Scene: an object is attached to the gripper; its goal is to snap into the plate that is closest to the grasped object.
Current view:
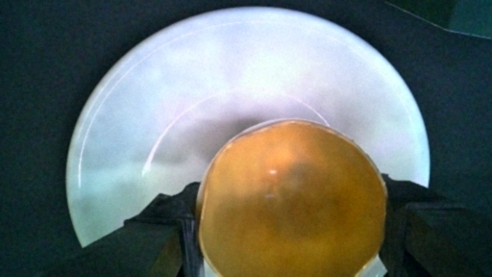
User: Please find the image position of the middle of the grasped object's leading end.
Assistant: (272, 182)

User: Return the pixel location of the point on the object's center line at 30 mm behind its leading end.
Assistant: (294, 219)

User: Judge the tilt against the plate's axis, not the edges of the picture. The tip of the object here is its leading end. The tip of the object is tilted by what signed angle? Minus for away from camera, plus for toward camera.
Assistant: -10°

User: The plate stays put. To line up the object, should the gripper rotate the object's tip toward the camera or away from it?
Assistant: Rotate the tip 10° toward the camera.

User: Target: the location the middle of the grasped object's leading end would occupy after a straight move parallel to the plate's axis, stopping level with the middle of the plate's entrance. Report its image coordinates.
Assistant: (272, 181)

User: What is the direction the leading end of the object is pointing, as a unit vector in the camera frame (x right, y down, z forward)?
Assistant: [-0.12, -0.20, 0.97]

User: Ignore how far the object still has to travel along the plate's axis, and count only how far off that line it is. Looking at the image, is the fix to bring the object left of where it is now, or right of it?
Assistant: The fix is to bring it left.

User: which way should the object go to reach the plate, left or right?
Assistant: left

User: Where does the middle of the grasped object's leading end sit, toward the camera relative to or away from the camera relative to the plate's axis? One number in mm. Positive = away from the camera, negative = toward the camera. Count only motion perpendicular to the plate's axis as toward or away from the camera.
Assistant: -1.4

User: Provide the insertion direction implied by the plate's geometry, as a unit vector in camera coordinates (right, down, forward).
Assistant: [-0.11, -0.38, 0.92]

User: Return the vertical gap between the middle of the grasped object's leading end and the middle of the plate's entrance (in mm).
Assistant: 0.3 mm

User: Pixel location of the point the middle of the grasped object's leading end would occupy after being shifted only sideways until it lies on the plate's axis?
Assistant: (251, 193)

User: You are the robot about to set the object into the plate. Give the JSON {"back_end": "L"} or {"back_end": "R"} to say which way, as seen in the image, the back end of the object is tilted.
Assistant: {"back_end": "R"}

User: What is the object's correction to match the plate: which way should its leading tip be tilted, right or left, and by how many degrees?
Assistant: Right, 3 degrees

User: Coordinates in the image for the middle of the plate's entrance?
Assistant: (251, 192)
